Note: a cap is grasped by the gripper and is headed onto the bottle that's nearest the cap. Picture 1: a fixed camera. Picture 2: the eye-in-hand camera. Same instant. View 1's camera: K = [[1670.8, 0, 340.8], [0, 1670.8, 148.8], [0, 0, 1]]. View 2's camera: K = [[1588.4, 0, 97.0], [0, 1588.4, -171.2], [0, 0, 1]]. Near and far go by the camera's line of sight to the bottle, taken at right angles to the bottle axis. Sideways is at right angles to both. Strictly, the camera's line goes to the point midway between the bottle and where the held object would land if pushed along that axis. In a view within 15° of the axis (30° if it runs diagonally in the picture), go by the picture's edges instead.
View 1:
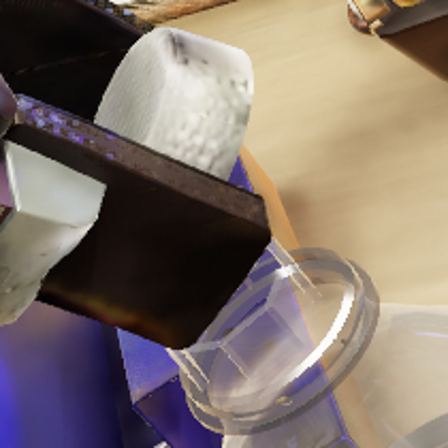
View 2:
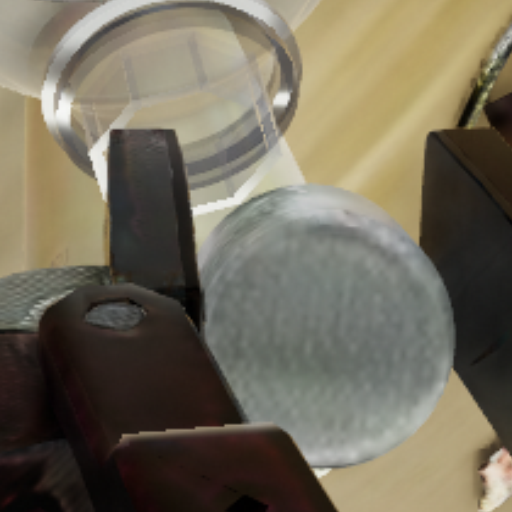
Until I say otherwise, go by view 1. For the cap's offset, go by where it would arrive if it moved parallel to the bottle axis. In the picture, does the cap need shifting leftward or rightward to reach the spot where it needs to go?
It needs shifting leftward.
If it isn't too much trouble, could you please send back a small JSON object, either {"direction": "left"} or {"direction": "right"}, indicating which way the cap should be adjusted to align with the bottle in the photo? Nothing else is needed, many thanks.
{"direction": "left"}
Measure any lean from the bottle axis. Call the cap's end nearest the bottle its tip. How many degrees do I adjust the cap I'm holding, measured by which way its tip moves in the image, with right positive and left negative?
-29.3°
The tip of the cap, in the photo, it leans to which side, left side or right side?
right
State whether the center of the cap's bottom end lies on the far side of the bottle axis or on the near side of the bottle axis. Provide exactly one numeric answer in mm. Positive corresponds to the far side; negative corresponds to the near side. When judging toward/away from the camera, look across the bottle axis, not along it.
8.0
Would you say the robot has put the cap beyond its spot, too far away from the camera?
Yes
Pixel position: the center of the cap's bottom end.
(202,143)
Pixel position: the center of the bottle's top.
(221,293)
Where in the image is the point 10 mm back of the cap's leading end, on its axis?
(134,117)
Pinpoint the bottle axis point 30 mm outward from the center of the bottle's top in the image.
(87,131)
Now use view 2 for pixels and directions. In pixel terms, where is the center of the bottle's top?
(187,154)
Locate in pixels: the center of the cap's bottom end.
(307,306)
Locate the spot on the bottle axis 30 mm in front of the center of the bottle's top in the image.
(248,396)
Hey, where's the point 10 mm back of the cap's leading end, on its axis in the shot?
(328,348)
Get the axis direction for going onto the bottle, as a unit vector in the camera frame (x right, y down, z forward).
[-0.14, -0.58, 0.81]
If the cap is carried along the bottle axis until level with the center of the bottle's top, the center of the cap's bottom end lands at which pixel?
(274,197)
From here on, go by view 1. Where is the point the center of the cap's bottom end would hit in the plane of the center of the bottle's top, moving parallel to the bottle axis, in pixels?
(262,219)
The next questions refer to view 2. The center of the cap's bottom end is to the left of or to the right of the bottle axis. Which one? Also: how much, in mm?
Right, 7.8 mm
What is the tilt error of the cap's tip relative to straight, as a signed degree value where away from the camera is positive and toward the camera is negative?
+29.3°
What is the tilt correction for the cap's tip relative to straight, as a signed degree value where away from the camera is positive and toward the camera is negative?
-29.3°
